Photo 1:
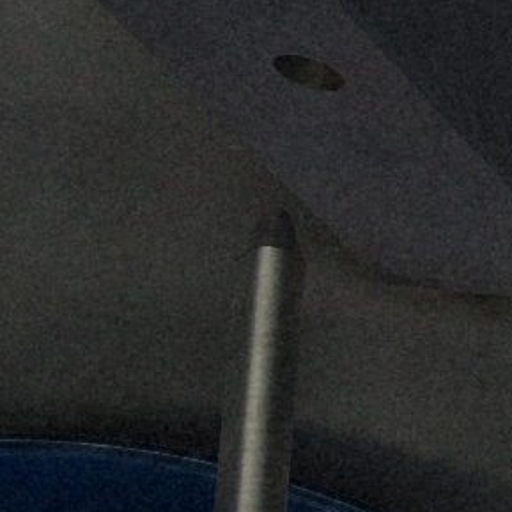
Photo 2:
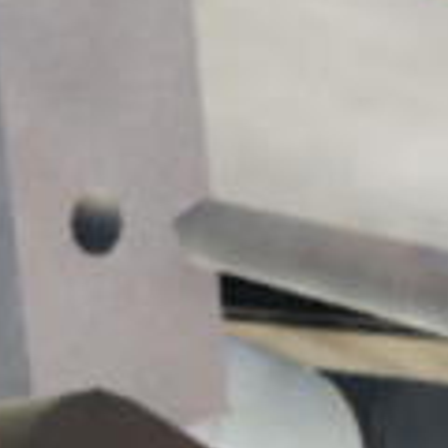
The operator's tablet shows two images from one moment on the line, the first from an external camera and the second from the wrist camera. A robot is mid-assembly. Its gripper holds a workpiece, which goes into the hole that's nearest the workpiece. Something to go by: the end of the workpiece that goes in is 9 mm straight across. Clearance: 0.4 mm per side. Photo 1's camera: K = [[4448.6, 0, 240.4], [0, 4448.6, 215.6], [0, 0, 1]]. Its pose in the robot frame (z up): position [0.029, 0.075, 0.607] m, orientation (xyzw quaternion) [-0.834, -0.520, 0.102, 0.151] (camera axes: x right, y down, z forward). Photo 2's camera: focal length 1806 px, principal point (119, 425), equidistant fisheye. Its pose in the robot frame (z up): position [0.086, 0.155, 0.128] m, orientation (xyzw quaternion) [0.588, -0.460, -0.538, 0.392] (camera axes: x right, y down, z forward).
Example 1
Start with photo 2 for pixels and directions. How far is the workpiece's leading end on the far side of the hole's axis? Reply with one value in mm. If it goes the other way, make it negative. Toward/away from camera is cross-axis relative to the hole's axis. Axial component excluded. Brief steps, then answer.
Photo 2: leading end at (182, 225), hole at (96, 222)
Photo 1: leading end at (276, 213), hole at (308, 72)
Let g be the gap along the axis, d the offset away from photo 2's camera, and s the offset downward in photo 2
s ≈ 0.1 mm
In photo 2 it looks 11.7 mm out along the axis: 0.66 g + 0.75 d = 11.7
In photo 1 it looks 18.5 mm out along the axis: 0.93 g + 0.16 d - 0.33 s = 18.5
Solving: g = 20.3 mm, d = -2.3 mm
Answer: -2.3
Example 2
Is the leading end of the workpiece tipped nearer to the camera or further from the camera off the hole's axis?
Further
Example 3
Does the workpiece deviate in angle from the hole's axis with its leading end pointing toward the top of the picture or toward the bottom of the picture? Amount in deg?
6 deg up
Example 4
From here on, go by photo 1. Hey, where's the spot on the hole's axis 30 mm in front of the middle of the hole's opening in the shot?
(238, 278)
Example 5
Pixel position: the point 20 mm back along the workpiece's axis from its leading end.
(264, 347)
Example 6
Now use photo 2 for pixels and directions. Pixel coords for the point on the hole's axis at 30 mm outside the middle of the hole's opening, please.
(243, 227)
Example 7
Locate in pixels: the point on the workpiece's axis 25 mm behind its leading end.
(273, 248)
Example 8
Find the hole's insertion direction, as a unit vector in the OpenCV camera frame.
[-0.67, -0.10, 0.74]
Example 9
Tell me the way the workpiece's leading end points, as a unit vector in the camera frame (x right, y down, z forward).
[-0.43, -0.21, 0.88]
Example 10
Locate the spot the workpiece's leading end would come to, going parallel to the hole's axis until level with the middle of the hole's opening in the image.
(85, 223)
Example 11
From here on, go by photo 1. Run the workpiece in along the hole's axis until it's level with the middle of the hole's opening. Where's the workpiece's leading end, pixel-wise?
(323, 74)
